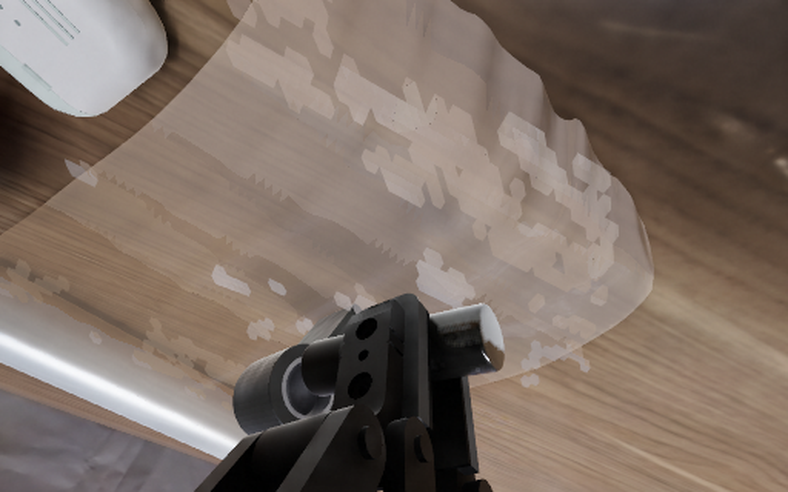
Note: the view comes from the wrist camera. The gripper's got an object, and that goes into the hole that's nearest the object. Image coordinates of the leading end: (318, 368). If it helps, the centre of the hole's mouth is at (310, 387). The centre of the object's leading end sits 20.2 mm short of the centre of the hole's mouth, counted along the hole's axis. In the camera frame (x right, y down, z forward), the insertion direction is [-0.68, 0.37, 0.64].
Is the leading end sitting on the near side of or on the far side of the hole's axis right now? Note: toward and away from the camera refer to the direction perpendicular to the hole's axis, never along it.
near side
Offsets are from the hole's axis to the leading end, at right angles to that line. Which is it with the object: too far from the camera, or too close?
Too close to the camera, 8.6 mm.
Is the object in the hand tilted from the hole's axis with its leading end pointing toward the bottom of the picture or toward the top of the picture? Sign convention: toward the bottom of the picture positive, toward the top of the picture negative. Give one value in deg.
-5
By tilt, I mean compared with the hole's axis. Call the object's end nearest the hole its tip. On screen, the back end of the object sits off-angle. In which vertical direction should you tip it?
Up
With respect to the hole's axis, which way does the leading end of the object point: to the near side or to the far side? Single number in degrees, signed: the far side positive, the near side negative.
-14
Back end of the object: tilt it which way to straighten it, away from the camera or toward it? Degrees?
Toward the camera, 14°
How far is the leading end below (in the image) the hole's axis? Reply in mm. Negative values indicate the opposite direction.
-5.5
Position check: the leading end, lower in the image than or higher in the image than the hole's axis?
higher
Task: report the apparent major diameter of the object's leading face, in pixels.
55
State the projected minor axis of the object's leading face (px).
36
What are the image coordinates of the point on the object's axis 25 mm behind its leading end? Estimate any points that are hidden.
(379, 357)
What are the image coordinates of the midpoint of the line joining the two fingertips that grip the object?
(410, 352)
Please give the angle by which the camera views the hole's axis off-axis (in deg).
33
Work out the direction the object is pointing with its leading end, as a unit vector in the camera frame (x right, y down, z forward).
[-0.84, 0.28, 0.46]
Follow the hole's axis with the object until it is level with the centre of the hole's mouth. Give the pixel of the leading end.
(287, 378)
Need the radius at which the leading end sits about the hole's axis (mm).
10.2
